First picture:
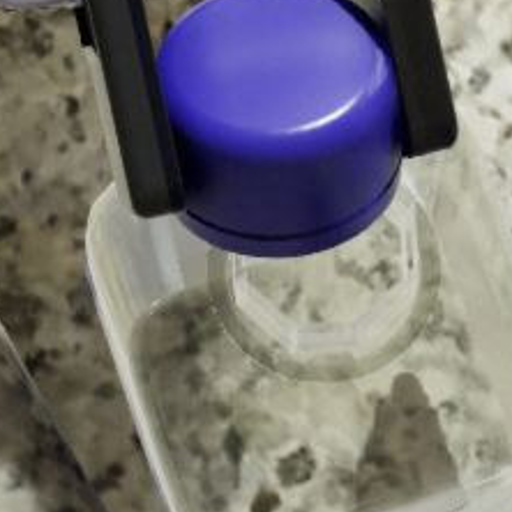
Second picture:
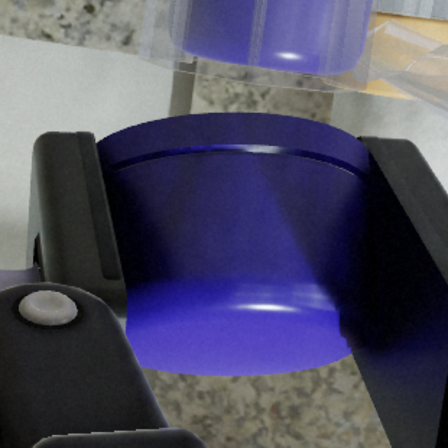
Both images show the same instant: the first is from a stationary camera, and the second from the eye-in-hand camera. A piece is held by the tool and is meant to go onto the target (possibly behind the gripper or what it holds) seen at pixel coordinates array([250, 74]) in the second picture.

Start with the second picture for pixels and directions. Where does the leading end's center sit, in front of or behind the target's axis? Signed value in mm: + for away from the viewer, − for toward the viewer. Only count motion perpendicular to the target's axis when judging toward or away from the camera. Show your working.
Leading end at (224, 164), target at (250, 74)
Gap along the axis ≈ 9.4 mm
Pushed straight on, it lands at (235, 79)
Its miss has a component of 6.9 px toward the viewer
Scale that way ≈ 0.74 px/mm
Offset = 6.9 / 0.74 = 9.3 mm
Final answer: -9.3

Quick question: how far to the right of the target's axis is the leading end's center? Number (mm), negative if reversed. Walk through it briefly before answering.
Leading end at (224, 164), target at (250, 74)
Gap along the axis ≈ 9.4 mm
Pushed straight on, it lands at (235, 79)
Its miss has a component of 14.1 px to the left
Scale that way ≈ 9.16 px/mm
Offset = 14.1 / 9.16 = 1.5 mm
Final answer: -1.5

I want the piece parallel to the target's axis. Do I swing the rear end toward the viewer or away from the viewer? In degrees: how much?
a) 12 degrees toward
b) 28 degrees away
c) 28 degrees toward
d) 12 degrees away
b

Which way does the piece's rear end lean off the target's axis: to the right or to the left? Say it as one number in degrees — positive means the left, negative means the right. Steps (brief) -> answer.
Leading end at (224, 164)
20 mm back along its center line: (231, 350)
If it were straight, that would be at (199, 346)
The difference has a component of 32.3 px to the right
At about 9.63 px/mm, that's 32.3 / 9.63 = 3.4 mm
Its rear end leans asin(3.4 / 20) = 10° that way, so its leading end points to the left
Final answer: -10
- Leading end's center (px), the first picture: (281, 166)
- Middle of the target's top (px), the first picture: (324, 241)
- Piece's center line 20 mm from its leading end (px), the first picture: (271, 56)
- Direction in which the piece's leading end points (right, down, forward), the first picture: [0.05, 0.66, 0.75]
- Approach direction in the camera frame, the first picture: [0.00, 0.21, 0.98]
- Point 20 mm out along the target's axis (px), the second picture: (227, 247)
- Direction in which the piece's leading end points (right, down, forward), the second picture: [0.02, -0.89, 0.45]
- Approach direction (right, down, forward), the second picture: [0.13, -0.99, -0.04]
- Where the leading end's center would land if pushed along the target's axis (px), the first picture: (282, 182)

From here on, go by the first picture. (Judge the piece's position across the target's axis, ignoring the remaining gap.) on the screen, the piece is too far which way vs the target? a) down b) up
b

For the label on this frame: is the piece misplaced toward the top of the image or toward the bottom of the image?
Top
